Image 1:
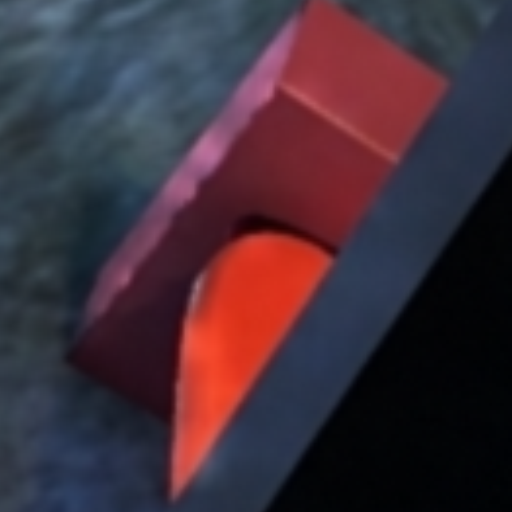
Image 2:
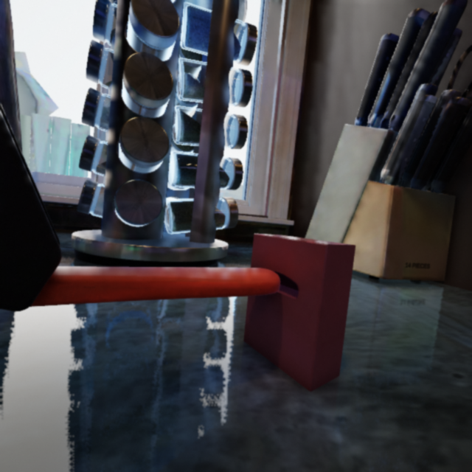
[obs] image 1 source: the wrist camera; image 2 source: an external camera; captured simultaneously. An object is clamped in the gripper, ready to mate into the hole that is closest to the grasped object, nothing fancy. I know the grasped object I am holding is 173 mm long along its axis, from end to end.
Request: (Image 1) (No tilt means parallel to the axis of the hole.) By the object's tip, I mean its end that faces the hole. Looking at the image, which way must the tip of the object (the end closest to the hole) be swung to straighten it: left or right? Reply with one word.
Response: right
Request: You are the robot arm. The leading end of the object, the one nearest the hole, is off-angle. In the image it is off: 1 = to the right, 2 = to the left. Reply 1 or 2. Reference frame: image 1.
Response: 2
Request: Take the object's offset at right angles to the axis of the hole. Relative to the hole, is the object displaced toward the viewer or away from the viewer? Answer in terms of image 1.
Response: Toward the viewer
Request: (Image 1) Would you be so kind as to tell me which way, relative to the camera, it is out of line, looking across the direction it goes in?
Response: Toward the camera
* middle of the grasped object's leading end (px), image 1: (304, 261)
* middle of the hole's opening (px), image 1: (321, 272)
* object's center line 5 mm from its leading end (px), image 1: (300, 289)
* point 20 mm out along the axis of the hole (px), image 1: (284, 387)
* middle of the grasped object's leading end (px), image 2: (269, 277)
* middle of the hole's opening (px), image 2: (276, 281)
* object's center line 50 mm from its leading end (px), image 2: (150, 281)
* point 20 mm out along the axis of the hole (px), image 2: (236, 285)
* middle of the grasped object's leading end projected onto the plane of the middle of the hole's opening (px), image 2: (272, 277)
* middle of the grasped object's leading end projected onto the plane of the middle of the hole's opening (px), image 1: (307, 254)
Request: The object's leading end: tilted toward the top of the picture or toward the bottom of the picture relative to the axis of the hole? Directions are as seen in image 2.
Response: down
